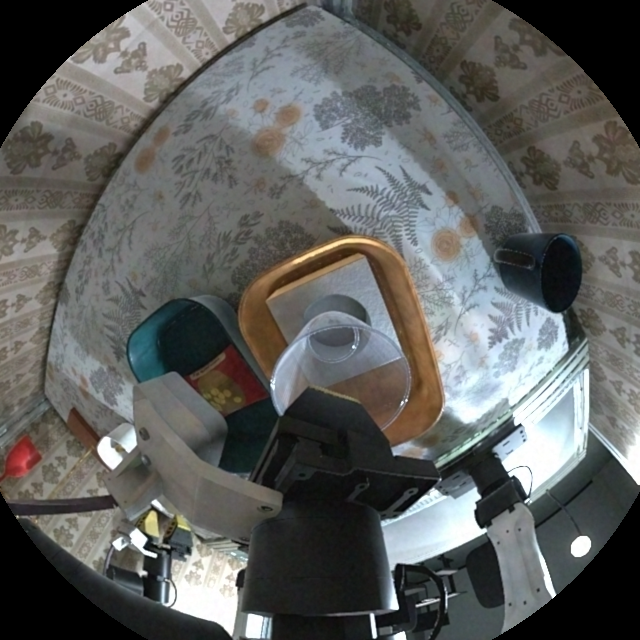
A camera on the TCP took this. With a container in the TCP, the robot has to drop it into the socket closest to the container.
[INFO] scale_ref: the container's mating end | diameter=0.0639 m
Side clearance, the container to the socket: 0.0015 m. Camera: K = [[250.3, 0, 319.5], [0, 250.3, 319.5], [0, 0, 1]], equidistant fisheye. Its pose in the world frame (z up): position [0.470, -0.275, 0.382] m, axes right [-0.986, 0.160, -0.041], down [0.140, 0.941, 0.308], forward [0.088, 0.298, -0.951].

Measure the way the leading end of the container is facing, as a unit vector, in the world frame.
[0.06, 0.04, -1.00]
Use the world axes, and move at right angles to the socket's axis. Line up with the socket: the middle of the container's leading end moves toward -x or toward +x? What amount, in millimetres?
-x, 4.4 mm
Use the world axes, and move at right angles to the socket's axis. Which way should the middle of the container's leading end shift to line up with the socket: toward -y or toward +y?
-y
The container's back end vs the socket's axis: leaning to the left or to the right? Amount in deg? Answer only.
right, 3.3°
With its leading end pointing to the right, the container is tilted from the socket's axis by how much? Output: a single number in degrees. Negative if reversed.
-3.3
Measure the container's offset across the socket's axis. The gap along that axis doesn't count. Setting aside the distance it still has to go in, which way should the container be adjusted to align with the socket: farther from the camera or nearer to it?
Nearer
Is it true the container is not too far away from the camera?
No
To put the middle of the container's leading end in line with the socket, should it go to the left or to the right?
right
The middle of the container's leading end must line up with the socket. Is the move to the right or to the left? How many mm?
right, 3.7 mm
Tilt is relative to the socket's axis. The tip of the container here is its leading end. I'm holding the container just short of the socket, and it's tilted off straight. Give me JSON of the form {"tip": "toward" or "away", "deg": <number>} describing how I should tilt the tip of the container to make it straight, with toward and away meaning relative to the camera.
{"tip": "toward", "deg": 2.6}
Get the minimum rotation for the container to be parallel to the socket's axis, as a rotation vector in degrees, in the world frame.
[-2, 4, 0]
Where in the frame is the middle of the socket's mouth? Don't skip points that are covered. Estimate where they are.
(336,329)
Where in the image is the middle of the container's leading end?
(332,337)
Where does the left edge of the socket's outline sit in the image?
(300,330)
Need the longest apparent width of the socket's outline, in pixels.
71 px
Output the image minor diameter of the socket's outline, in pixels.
67 px
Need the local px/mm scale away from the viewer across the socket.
1.0
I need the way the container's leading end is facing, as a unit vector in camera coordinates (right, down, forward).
[-0.01, -0.26, 0.97]
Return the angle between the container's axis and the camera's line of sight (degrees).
19.6°
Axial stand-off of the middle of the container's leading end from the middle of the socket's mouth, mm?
Unclear at this size: roughly 0 to 22 mm. A closer look would help.
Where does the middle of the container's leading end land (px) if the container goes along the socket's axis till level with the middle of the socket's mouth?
(332,336)
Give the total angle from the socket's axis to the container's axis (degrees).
4.2°
